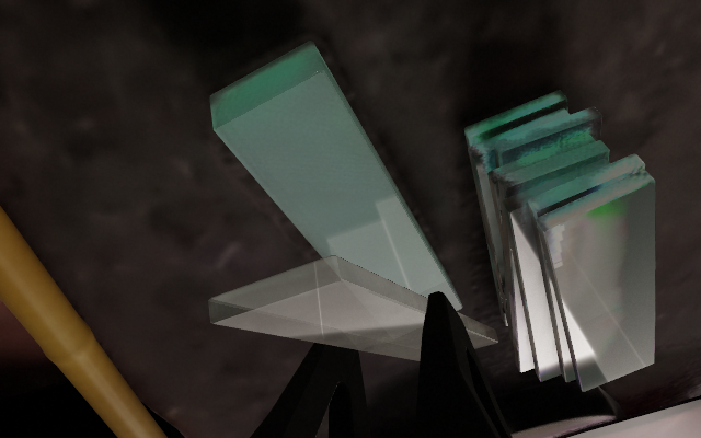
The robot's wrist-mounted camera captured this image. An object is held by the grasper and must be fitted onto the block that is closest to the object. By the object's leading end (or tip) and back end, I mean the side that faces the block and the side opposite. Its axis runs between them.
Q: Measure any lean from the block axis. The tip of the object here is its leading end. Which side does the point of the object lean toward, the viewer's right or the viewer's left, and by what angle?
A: The viewer's right, 6.7°
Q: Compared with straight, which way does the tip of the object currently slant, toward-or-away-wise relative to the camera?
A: Toward the camera
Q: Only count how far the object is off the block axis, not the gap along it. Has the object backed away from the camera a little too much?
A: No
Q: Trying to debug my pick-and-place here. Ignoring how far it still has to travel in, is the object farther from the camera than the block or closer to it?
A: Closer
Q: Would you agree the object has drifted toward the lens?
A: Yes
